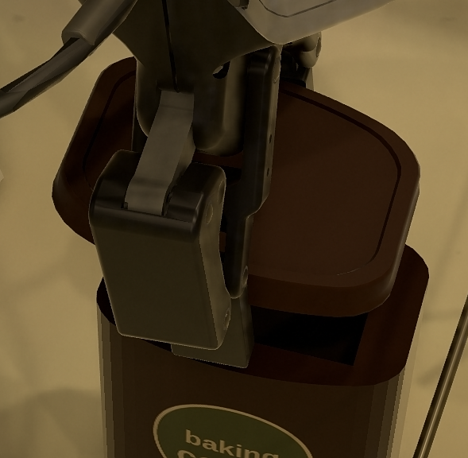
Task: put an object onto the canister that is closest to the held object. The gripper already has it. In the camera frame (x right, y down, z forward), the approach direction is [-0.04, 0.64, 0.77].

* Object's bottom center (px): [238, 192]
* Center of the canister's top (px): [264, 284]
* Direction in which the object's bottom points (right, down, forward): [-0.15, 0.55, 0.82]
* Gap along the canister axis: 32.9 mm
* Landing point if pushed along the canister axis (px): [234, 265]
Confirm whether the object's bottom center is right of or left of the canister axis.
Left
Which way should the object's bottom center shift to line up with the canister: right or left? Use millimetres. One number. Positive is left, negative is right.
-8.9
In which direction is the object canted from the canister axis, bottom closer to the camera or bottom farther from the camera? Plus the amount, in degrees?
Farther, 5°
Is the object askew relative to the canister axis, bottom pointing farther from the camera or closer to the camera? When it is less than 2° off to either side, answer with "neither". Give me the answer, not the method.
Farther
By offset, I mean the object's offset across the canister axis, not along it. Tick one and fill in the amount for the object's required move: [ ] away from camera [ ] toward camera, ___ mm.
Toward camera, 6.4 mm
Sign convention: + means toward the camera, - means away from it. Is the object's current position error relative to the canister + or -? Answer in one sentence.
The error is -.
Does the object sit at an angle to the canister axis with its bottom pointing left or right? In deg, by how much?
Left, 6°
